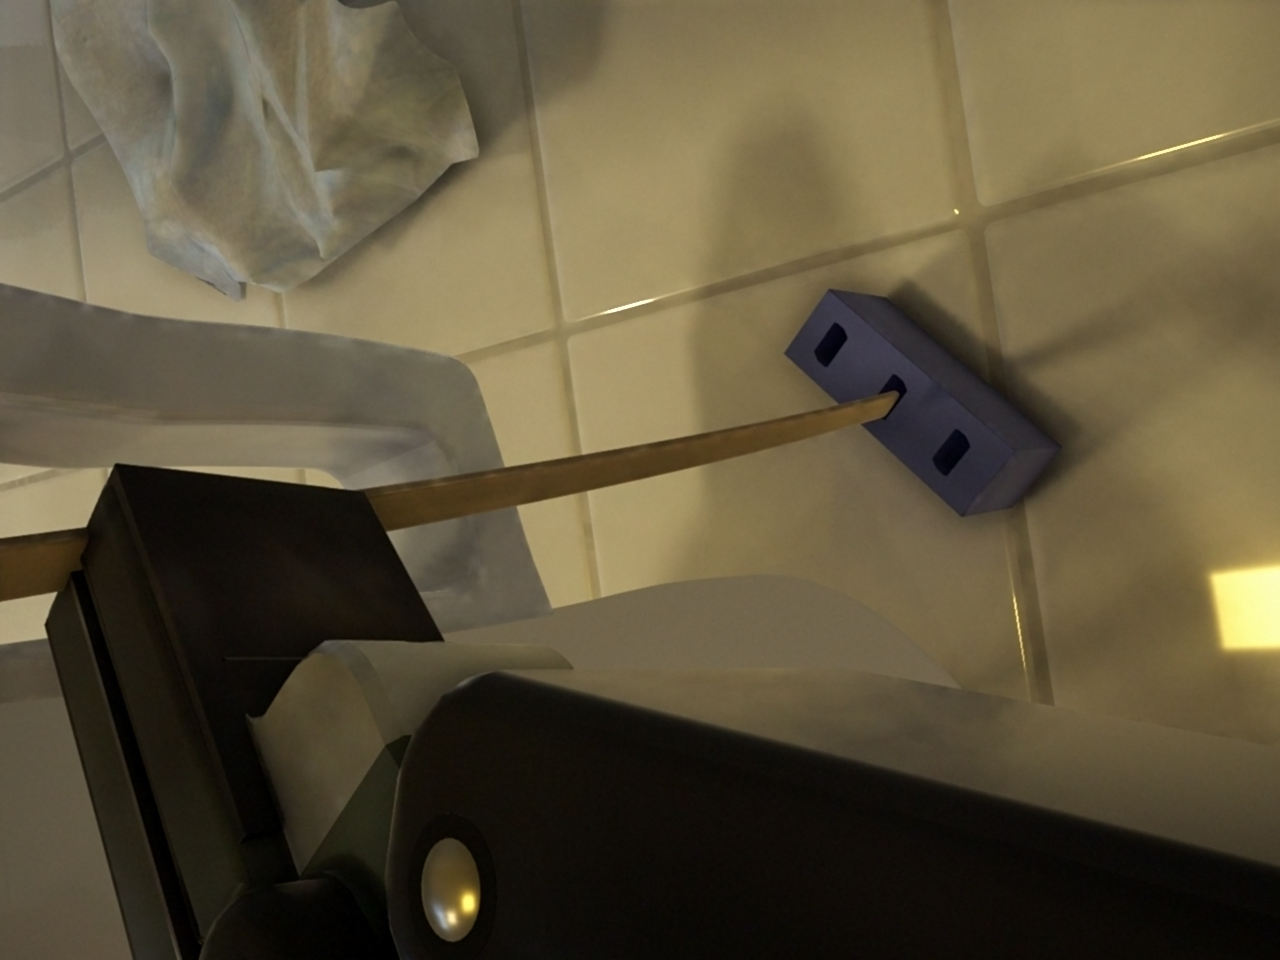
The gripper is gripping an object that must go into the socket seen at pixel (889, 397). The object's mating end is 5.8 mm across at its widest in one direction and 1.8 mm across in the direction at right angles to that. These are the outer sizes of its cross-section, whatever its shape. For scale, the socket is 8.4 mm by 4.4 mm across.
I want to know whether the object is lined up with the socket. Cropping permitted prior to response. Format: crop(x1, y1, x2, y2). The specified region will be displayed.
crop(780, 290, 1030, 540)
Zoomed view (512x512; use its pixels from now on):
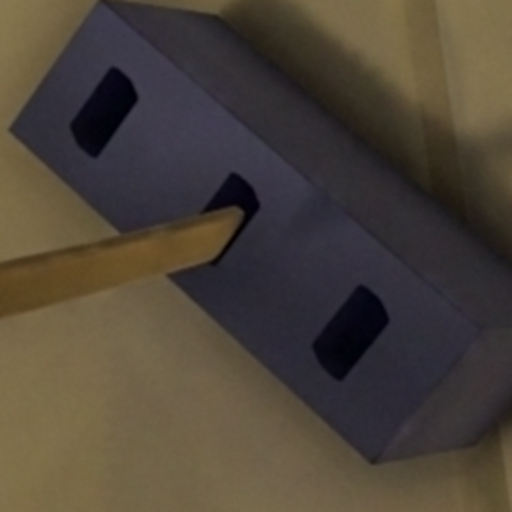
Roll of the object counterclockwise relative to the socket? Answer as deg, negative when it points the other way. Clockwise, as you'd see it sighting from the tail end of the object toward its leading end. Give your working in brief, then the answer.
Across its leading end, its midline runs from (219, 228) to (231, 237)
Matched to the socket, that would run from (219, 228) to (230, 237)
So it's rolled about 2° counterclockwise
Final answer: 2
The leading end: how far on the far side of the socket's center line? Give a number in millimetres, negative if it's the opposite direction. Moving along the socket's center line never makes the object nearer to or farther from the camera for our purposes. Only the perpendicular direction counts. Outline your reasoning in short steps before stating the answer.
Leading end at (225, 232), socket at (223, 219)
Gap along the axis ≈ 12.2 mm
Pushed straight in, it lands at (284, 232)
Its miss has a component of 61.6 px towards the camera
Scale that way ≈ 9.96 px/mm
Offset = 61.6 / 9.96 = 6.2 mm
Final answer: -6.2
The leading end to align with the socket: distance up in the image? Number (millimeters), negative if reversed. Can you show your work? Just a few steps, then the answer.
Leading end at (225, 232), socket at (223, 219)
Gap along the axis ≈ 12.2 mm
Pushed straight in, it lands at (284, 232)
Its miss has a component of 13.3 px down in the image
Scale that way ≈ 10.81 px/mm
Offset = 13.3 / 10.81 = 1.2 mm
Final answer: 1.2
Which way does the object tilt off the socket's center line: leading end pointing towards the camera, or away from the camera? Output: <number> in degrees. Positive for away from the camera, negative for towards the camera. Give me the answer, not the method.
5
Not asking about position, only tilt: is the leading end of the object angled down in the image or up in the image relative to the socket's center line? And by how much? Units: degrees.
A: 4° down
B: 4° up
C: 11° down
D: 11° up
B
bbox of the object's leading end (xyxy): [204, 205, 246, 259]
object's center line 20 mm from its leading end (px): (136, 248)
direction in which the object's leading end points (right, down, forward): [0.53, -0.12, 0.84]
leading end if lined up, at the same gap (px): (162, 218)
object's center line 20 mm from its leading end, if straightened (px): (116, 233)
